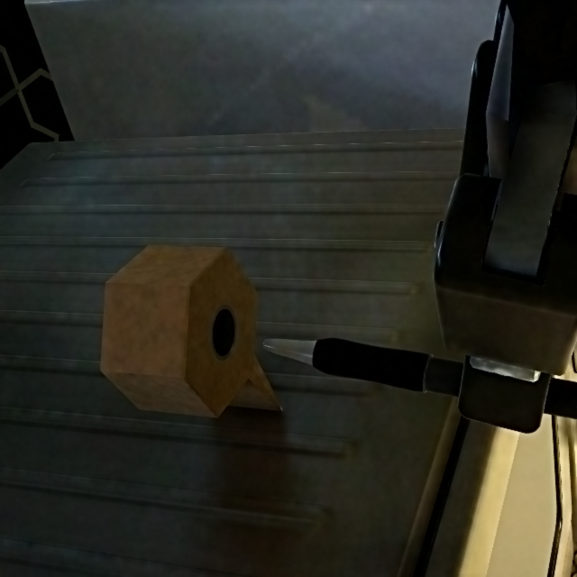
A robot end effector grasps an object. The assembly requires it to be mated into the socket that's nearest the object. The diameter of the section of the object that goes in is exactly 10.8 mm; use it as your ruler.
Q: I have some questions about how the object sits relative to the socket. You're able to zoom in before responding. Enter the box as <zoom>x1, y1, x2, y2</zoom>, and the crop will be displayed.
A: <zoom>170, 210, 410, 450</zoom>
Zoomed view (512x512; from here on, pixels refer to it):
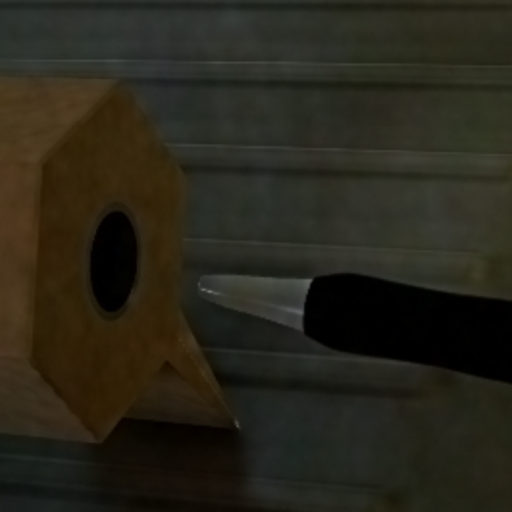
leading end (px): [200, 285]
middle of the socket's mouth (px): [114, 261]
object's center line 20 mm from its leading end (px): [341, 311]
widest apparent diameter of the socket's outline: 101 px
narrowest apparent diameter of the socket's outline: 47 px
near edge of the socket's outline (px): [90, 259]
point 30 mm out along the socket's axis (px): [311, 274]
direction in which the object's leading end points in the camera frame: [-0.94, -0.15, 0.30]
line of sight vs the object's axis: 71°
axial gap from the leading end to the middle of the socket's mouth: 15 mm
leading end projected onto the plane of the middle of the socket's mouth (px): [101, 278]
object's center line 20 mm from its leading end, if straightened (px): [337, 295]
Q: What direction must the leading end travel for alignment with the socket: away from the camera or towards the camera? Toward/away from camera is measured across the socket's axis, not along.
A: away
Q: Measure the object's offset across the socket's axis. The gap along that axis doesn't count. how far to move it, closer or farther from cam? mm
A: farther, 3 mm
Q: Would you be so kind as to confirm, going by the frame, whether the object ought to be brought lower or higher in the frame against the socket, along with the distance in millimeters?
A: Higher, 3 mm
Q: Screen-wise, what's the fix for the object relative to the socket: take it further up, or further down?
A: Take it further up on the screen.
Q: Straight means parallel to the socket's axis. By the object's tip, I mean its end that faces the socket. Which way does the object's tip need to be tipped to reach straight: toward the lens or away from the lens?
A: Away from the lens, by 7°.
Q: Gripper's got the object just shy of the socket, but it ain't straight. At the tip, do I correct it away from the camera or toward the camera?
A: Away
